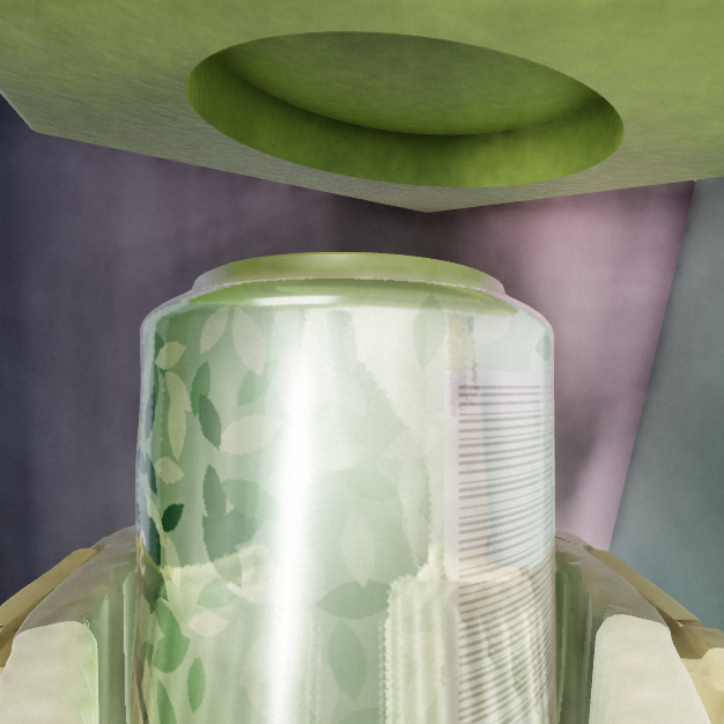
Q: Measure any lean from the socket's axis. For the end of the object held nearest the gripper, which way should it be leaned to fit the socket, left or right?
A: left
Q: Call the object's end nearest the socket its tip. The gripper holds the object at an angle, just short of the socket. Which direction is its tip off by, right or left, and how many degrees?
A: Left, 6 degrees
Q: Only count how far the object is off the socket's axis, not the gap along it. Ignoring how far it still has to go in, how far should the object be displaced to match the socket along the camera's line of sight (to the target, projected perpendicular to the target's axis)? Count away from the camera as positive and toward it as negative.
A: +3 mm
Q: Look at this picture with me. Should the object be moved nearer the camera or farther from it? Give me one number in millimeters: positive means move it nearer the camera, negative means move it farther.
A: -3 mm
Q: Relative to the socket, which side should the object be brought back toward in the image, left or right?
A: Right
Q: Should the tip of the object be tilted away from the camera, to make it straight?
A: No
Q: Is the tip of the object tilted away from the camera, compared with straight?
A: Yes
